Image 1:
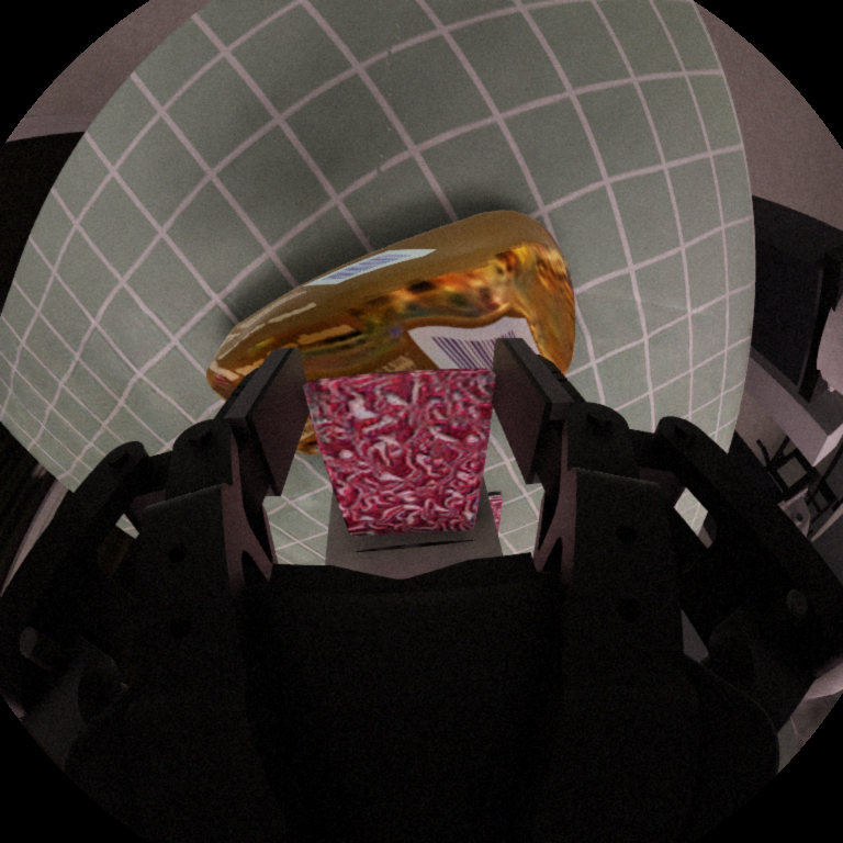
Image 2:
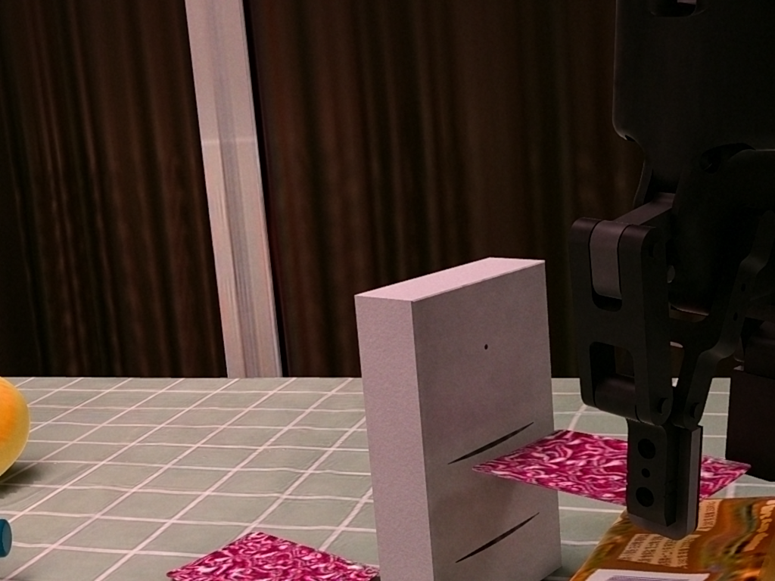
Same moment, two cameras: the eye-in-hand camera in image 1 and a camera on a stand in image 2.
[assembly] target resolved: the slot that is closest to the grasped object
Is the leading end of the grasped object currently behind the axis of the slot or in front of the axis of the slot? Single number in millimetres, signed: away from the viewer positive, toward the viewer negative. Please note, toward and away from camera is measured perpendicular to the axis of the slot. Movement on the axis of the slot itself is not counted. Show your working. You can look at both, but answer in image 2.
Image 2: leading end at (515, 449), slot at (492, 444)
Image 1: leading end at (412, 533), slot at (414, 545)
Let g be the gap along the axis, d the offset away from image 2's camera, and s the offset downward in image 2
s ≈ 0.1 mm
In image 2 it looks 9.0 mm out along the axis: 0.81 g + 0.59 d = 9.0
In image 1 it looks 0.2 mm across the axis (right is positive): -0.87 d + 0.5 s = 0.2
Solving: g = 11.2 mm, d = -0.2 mm
Answer: -0.2
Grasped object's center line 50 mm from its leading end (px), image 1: (405, 461)
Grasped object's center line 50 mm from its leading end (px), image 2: (623, 471)
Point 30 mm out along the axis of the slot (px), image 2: (555, 456)
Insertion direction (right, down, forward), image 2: [-0.73, -0.06, 0.68]
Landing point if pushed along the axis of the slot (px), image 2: (492, 444)
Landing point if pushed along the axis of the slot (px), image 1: (414, 545)

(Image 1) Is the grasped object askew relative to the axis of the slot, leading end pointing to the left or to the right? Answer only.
Left
